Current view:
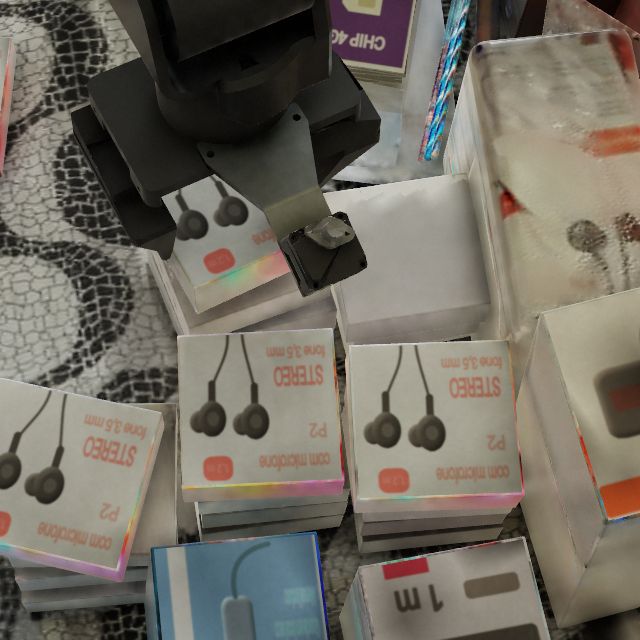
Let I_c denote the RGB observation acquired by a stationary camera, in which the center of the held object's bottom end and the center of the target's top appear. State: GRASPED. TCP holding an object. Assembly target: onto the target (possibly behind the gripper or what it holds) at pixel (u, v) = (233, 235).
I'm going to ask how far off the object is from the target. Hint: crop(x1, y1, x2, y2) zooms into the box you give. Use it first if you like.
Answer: crop(40, 40, 370, 370)
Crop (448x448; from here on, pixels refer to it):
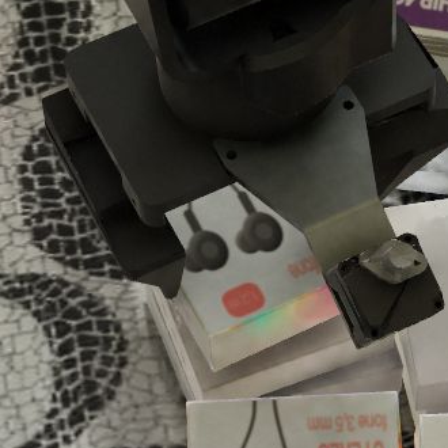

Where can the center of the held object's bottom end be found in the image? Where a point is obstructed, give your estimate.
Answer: (262, 249)

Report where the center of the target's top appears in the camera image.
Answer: (262, 265)

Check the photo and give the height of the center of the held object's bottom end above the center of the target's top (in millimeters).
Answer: 12.7

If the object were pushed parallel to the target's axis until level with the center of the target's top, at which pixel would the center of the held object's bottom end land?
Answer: (262, 264)

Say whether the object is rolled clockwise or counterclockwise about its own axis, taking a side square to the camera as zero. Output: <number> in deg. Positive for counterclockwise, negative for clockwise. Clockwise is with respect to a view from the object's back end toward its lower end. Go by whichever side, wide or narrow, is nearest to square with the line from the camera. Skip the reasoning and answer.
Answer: +22

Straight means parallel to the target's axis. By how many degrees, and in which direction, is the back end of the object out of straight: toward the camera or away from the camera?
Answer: 7°, away from the camera

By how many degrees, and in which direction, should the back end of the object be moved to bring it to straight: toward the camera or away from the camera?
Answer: 7°, toward the camera

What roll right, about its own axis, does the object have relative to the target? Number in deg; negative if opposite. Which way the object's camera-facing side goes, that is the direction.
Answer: +6

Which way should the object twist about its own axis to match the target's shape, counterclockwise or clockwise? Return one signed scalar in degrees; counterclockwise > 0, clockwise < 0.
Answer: -6

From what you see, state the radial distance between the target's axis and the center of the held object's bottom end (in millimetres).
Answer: 0.2
